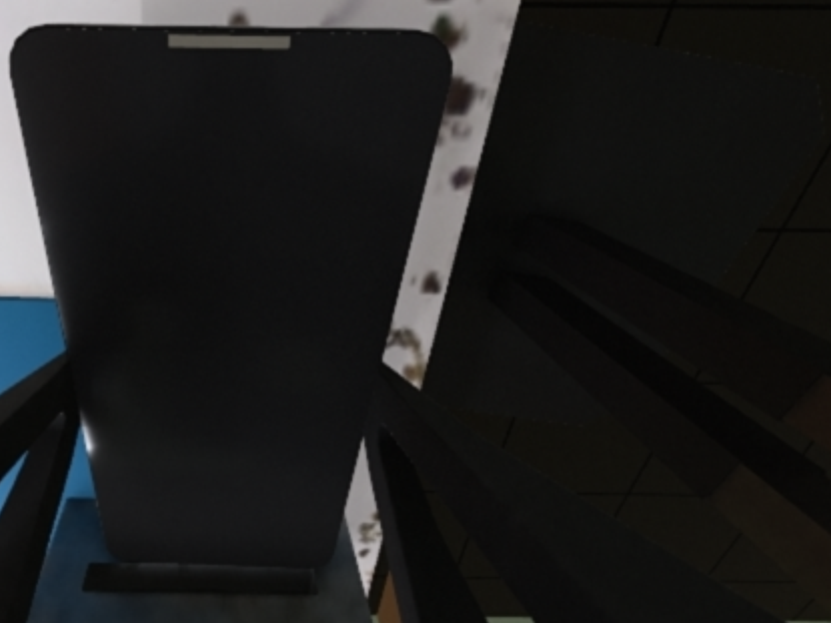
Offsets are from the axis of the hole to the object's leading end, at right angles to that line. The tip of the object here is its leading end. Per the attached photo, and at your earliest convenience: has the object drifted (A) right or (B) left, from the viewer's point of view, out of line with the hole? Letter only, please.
A
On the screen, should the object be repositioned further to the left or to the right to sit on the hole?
It should be repositioned further to the left.
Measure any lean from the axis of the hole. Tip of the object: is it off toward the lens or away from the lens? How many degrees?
Away from the lens, 4°
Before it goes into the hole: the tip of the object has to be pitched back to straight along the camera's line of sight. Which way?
Toward the lens
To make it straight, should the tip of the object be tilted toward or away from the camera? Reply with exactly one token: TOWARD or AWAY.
TOWARD
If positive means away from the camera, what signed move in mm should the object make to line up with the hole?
-7.1 mm
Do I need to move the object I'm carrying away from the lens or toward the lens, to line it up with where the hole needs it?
I need to move it toward the lens.
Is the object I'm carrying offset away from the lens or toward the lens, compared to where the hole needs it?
It's offset away from the lens.
